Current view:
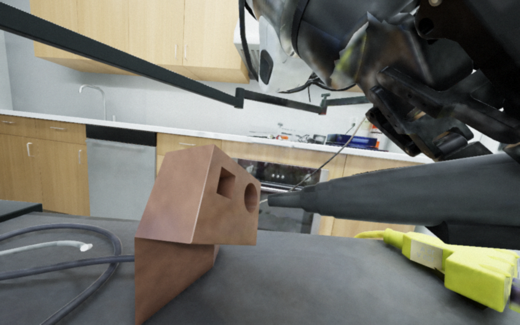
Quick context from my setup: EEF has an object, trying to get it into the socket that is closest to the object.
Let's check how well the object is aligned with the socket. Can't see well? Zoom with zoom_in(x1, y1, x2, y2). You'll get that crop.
zoom_in(210, 120, 390, 300)
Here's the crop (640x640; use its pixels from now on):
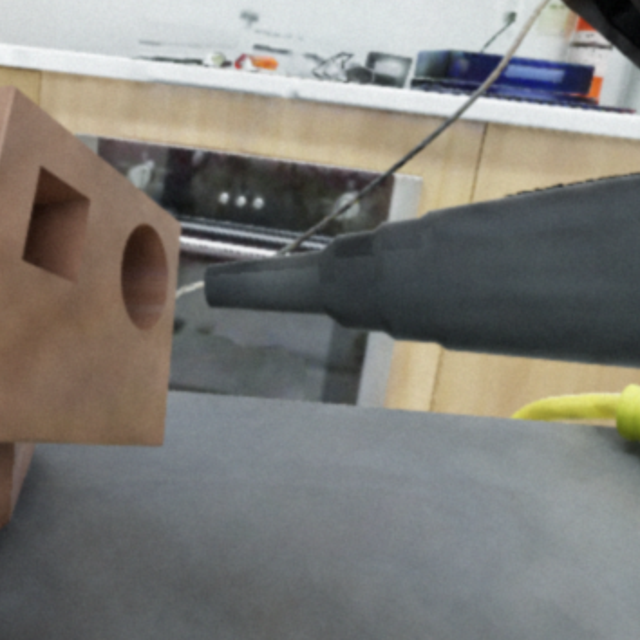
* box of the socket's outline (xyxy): [120, 223, 167, 330]
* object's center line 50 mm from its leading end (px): [443, 277]
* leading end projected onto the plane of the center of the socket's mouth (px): [150, 287]
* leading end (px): [211, 286]
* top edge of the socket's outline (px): [146, 224]
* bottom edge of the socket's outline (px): [146, 330]
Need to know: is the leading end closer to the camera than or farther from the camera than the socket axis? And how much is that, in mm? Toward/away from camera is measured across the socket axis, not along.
farther, 2.2 mm
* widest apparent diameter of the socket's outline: 106 px
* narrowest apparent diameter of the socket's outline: 47 px
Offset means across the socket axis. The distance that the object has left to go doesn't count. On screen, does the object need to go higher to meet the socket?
Yes
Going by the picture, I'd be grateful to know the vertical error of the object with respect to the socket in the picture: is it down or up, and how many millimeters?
Down, 2.6 mm
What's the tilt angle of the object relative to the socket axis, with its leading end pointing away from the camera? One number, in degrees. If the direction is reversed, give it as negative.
-0.6
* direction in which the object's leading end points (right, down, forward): [-0.92, 0.12, 0.38]
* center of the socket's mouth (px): [146, 276]
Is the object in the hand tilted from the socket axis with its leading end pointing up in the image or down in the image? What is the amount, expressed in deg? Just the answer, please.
down, 1.4°
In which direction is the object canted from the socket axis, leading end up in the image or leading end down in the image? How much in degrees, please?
down, 1.4°
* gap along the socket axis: 16.0 mm
